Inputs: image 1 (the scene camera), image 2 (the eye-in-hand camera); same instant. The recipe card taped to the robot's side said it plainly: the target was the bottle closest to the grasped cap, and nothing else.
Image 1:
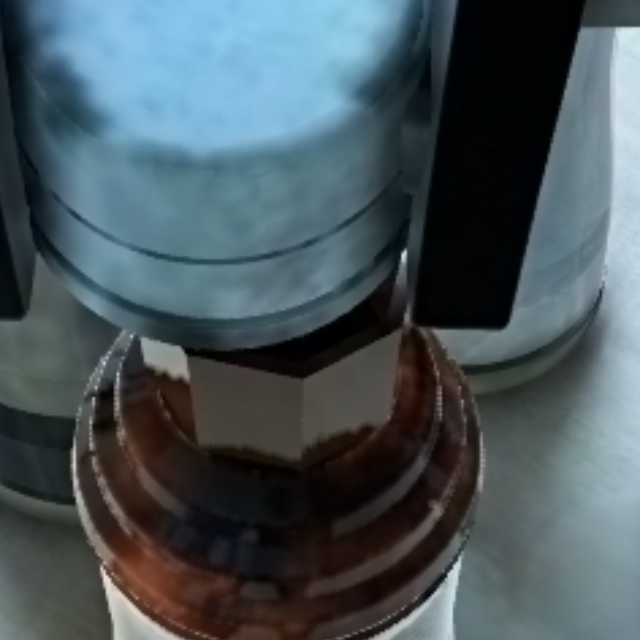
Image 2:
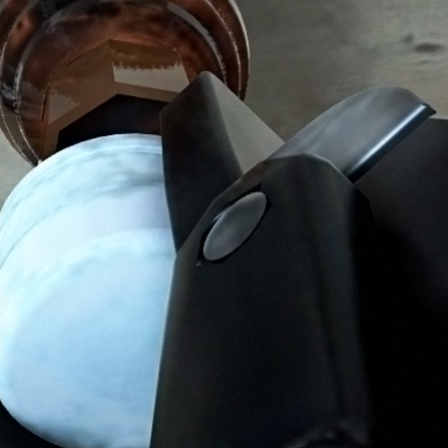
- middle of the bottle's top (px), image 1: (278, 251)
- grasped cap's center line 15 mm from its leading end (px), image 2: (142, 335)
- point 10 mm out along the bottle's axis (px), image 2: (141, 215)
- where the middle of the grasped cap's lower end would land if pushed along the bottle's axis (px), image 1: (230, 263)
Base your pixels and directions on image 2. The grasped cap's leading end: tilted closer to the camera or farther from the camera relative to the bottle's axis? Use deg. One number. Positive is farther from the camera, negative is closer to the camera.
-1
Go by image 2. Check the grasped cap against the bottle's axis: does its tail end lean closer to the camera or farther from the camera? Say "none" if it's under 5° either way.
none
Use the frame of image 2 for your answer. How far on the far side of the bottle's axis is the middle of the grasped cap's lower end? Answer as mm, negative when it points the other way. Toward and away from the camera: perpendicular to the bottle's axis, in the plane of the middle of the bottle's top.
3.5
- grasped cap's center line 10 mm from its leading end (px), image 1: (220, 93)
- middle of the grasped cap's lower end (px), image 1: (224, 180)
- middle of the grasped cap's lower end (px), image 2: (126, 249)
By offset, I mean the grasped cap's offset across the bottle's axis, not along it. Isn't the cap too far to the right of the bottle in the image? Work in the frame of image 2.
No
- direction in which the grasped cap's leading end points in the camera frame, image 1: [-0.11, 0.40, 0.91]
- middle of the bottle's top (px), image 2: (134, 174)
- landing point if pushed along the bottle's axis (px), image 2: (120, 201)
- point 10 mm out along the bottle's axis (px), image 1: (277, 175)
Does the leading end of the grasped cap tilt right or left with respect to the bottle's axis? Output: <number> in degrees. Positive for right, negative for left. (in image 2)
-2
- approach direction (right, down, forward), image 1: [-0.10, 0.44, 0.90]
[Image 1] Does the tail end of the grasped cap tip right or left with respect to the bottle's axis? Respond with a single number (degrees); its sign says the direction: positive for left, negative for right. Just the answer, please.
-1
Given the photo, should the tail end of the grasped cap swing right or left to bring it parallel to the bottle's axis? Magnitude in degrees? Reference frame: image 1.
1° left
